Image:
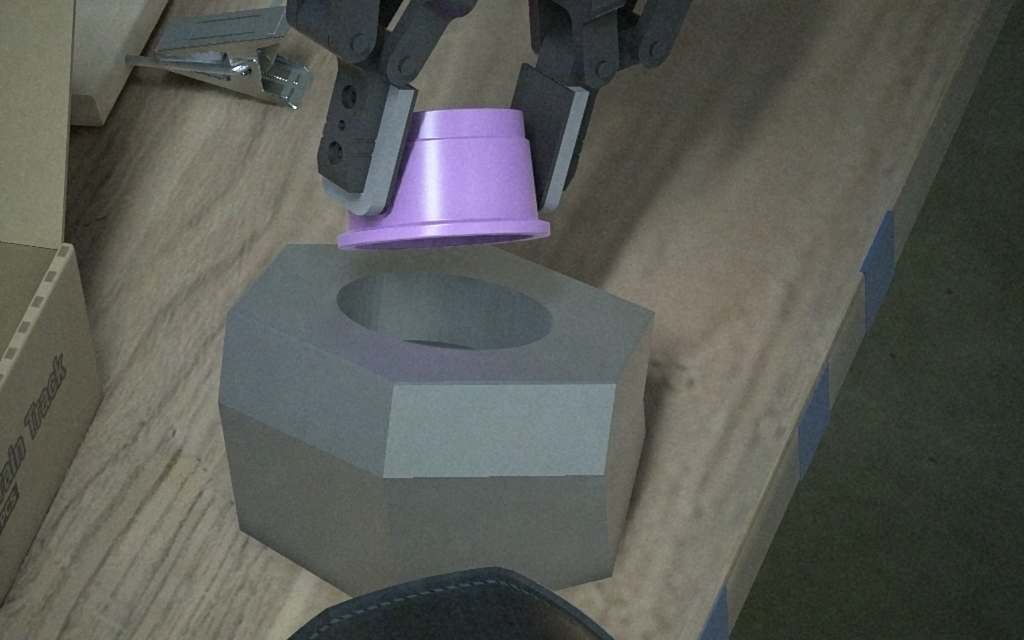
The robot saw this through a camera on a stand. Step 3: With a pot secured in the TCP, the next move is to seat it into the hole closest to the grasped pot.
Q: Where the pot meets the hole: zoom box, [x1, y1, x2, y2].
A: [250, 10, 680, 440]
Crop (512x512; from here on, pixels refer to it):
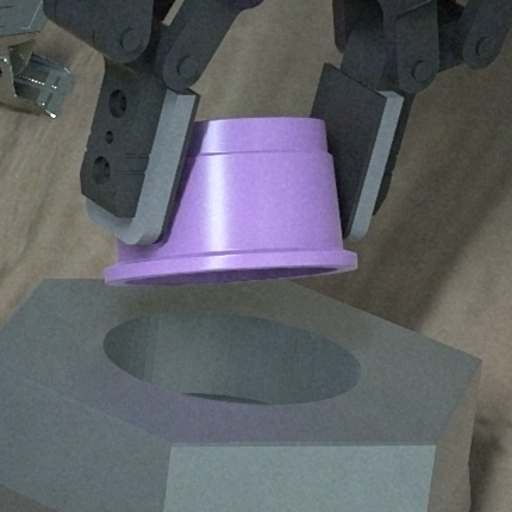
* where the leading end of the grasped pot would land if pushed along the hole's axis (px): [222, 352]
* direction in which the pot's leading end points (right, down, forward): [0.06, 1.00, -0.03]
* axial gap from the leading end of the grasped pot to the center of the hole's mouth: 18.7 mm
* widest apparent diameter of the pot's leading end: 252 px
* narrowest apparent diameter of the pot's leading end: 14 px
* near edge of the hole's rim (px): [227, 402]
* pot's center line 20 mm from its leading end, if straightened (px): [241, 193]
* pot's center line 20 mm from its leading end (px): [225, 189]
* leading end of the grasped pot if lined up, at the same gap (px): [242, 280]
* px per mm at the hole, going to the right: 4.4

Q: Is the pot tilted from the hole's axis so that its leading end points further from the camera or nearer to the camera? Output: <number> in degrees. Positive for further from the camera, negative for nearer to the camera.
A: -22

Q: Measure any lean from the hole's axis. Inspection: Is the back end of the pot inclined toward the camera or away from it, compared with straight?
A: The back end is inclined 22° away from the camera.
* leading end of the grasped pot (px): [231, 276]
